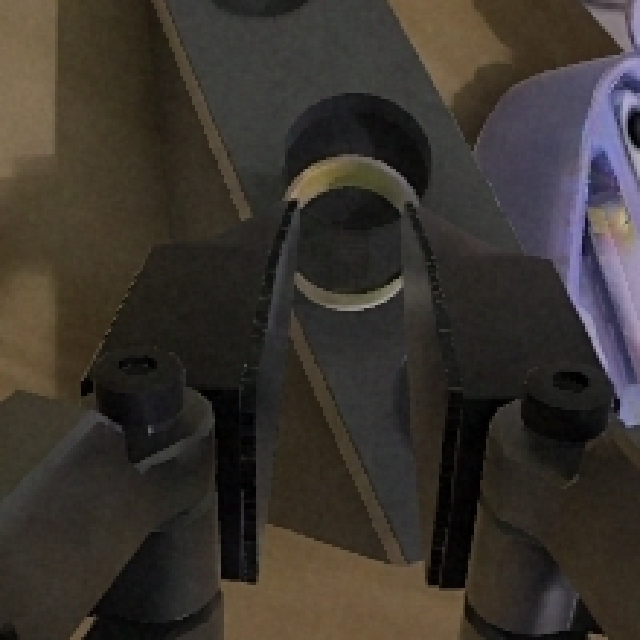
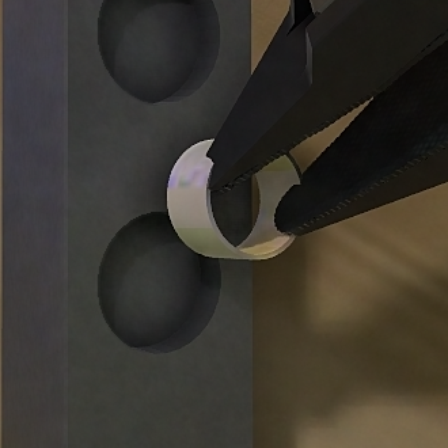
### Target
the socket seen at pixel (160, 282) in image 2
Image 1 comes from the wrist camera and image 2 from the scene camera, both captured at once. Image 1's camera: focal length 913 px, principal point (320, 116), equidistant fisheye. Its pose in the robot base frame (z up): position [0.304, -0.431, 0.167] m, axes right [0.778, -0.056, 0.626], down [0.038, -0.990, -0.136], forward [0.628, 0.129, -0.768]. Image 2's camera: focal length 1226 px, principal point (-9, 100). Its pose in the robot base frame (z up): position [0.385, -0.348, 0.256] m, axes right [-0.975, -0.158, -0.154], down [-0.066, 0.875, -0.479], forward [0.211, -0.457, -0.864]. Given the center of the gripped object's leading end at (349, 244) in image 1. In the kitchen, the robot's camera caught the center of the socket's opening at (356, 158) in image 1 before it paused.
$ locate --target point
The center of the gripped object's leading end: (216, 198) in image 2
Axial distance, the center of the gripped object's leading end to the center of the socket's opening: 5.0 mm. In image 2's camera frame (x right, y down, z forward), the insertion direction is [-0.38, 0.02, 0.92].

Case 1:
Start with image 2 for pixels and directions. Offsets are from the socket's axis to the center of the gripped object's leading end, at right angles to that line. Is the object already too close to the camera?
No
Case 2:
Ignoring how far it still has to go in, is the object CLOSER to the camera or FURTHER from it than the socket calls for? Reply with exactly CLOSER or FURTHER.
FURTHER
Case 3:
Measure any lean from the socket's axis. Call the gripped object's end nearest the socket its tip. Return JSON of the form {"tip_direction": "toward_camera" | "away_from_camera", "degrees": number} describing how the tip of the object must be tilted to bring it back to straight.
{"tip_direction": "away_from_camera", "degrees": 2}
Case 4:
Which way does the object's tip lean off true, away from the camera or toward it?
Toward
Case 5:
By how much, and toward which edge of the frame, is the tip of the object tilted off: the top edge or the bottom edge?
4° toward the bottom edge
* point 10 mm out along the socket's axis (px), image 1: (359, 130)
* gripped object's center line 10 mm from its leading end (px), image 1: (350, 225)
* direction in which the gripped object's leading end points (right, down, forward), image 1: [0.01, 0.39, 0.92]
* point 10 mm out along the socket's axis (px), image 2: (192, 289)
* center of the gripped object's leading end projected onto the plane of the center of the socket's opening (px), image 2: (200, 196)
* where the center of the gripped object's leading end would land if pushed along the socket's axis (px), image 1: (347, 255)
